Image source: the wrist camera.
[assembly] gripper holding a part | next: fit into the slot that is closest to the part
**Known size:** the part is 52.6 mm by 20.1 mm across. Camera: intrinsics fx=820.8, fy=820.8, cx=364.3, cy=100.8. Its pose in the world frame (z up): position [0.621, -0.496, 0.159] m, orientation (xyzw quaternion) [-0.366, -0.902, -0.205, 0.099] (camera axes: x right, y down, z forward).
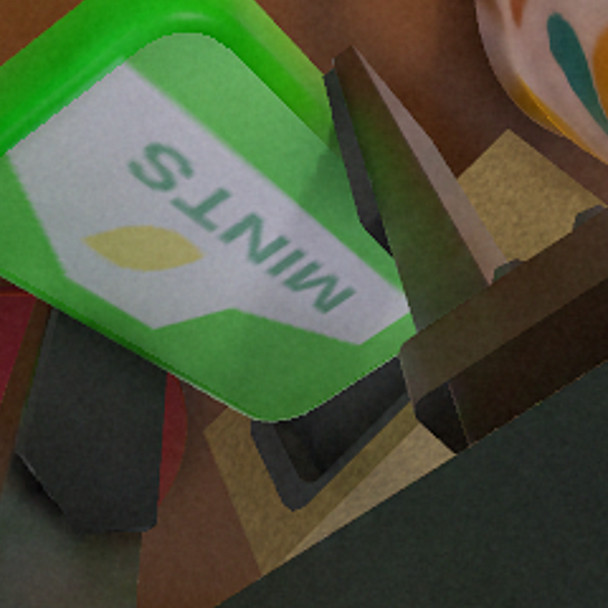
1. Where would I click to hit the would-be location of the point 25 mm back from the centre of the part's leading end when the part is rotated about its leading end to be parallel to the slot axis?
(298, 274)
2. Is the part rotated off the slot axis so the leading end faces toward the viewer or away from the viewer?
Toward
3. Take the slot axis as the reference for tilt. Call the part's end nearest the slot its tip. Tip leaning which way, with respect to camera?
Toward the camera.
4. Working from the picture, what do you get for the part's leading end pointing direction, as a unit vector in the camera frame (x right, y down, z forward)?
[0.54, 0.59, 0.60]
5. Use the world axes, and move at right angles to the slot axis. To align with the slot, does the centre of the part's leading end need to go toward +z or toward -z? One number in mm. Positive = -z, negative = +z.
+4
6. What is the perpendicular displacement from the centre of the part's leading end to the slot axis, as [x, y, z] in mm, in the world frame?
[5.1, -0.9, -3.7]
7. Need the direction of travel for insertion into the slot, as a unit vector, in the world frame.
[0.00, 0.97, -0.23]
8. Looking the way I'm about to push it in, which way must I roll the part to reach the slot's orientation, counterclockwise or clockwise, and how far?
Counterclockwise, 14°.
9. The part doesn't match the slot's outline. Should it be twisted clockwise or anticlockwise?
anticlockwise
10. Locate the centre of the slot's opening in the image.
(377, 357)
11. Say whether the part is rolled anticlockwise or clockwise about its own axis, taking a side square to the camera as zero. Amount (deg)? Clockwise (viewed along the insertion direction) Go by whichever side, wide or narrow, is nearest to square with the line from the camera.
Clockwise, 26°
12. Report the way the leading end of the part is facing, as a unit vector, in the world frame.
[0.01, 0.98, -0.19]
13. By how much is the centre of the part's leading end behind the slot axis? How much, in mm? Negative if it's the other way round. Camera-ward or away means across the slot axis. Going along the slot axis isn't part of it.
-5
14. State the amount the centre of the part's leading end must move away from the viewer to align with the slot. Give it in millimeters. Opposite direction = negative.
+5
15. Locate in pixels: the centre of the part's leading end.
(372, 328)
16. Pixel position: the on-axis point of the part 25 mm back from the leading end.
(298, 269)
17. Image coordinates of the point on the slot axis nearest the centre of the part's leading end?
(345, 334)
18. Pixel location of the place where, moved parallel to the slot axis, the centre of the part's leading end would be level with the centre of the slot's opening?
(403, 352)
